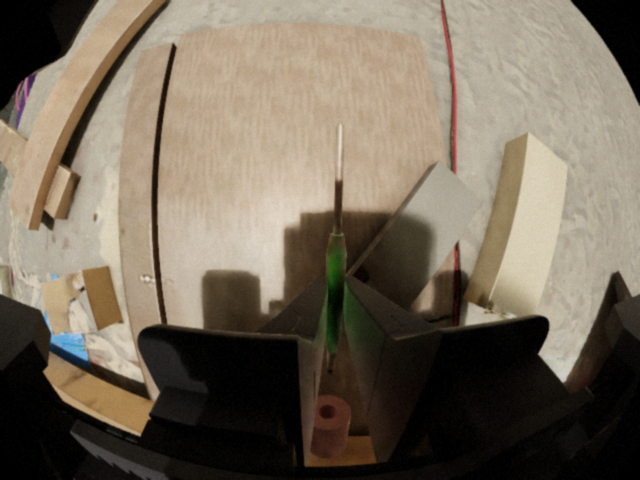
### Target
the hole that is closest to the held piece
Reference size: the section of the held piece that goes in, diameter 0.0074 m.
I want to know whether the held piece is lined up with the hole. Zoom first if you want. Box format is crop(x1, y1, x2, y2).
crop(270, 320, 400, 450)
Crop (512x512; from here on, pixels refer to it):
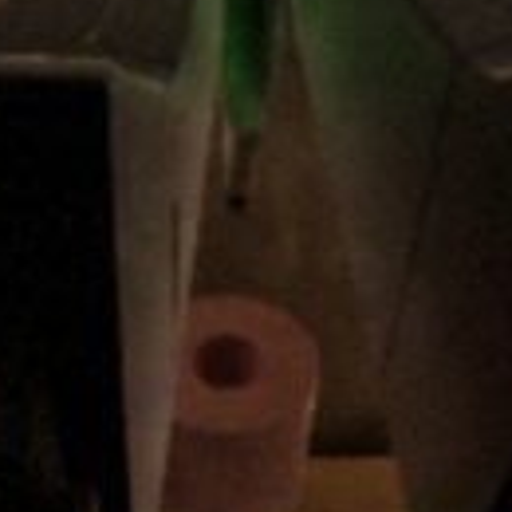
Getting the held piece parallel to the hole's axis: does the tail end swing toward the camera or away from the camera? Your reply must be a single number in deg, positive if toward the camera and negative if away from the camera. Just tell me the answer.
+1
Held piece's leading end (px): [238, 206]
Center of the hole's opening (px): [227, 361]
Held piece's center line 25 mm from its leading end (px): [247, 51]
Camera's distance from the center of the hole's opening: 15.9 cm
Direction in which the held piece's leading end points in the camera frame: [-0.02, 0.96, 0.27]
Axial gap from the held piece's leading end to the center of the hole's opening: 31.8 mm
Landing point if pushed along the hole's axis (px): [231, 349]
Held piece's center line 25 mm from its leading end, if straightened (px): [245, 54]
